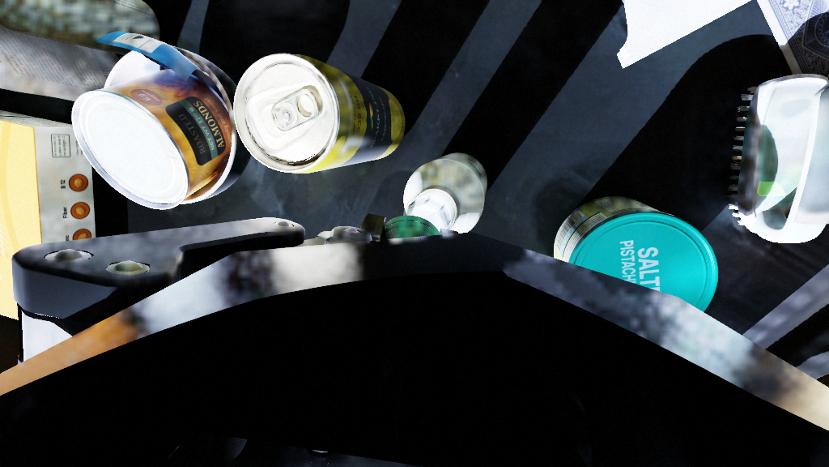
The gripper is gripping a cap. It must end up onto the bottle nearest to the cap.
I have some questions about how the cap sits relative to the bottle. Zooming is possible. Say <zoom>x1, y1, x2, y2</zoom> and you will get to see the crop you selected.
<zoom>350, 160, 470, 280</zoom>
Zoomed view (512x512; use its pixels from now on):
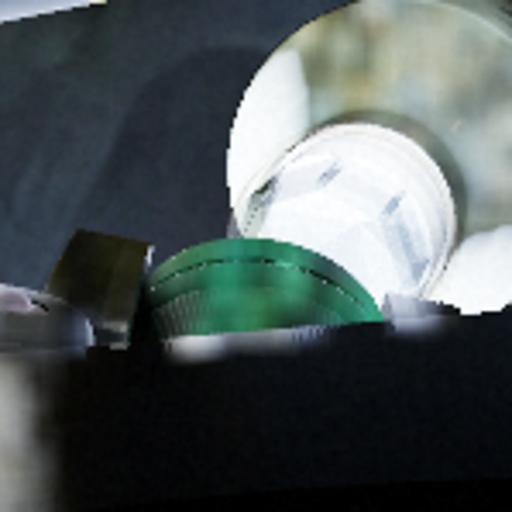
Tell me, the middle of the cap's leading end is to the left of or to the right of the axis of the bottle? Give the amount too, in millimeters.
3.1 mm left
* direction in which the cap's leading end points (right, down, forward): [0.08, -0.63, 0.77]
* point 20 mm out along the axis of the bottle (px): (272, 327)
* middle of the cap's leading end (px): (257, 342)
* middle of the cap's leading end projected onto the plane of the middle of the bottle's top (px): (280, 312)
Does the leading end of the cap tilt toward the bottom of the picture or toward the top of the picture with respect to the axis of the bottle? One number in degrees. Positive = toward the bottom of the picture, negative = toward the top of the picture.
-25.2
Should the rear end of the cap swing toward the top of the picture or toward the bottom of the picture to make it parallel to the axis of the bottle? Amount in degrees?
25.2 degrees up
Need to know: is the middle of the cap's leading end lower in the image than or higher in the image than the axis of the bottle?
lower
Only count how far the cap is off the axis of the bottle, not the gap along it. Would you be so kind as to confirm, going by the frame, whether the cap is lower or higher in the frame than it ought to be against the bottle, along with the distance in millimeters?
Lower, 3.7 mm
